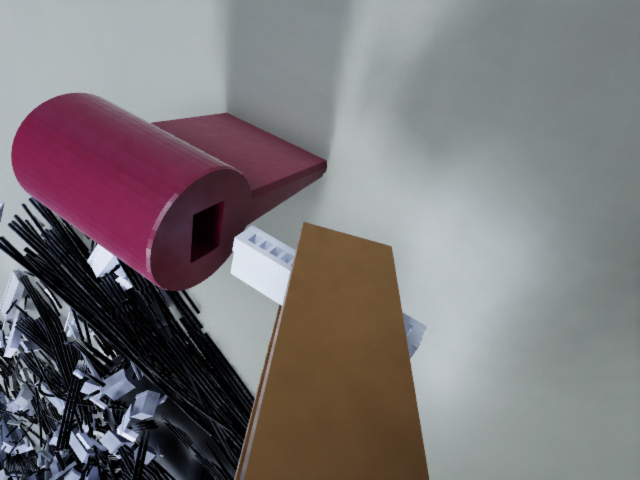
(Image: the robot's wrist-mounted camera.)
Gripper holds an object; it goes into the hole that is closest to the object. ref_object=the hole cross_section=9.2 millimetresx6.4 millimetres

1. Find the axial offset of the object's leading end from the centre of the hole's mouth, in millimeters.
4 mm

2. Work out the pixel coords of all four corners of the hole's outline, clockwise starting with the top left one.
[193, 214], [224, 200], [219, 246], [190, 263]

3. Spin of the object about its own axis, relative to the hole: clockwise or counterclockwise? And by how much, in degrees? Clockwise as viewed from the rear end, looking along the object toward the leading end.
Counterclockwise, 1°

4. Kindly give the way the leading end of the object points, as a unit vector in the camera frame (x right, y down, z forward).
[-0.84, -0.47, 0.25]

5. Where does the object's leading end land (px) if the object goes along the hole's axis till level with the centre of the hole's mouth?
[222, 237]

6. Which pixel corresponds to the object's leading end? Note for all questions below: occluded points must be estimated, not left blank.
[239, 248]

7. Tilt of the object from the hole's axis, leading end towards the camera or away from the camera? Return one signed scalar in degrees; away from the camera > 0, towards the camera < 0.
-3

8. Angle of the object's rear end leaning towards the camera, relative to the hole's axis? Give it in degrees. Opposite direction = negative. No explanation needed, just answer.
-3

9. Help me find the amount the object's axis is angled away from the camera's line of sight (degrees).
66°

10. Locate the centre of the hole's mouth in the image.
[207, 232]

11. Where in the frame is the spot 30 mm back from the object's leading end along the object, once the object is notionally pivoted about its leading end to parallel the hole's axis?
[404, 349]

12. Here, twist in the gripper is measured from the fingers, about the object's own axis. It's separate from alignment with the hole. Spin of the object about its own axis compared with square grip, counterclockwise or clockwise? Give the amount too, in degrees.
0°

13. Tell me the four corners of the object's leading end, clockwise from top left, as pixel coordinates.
[233, 236], [252, 224], [245, 258], [227, 272]

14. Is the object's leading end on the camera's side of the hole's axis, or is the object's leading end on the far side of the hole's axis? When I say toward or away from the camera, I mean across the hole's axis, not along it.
Far side

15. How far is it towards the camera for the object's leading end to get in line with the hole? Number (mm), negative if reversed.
5

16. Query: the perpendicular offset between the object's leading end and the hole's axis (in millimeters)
5 mm

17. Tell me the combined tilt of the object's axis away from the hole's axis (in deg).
3°
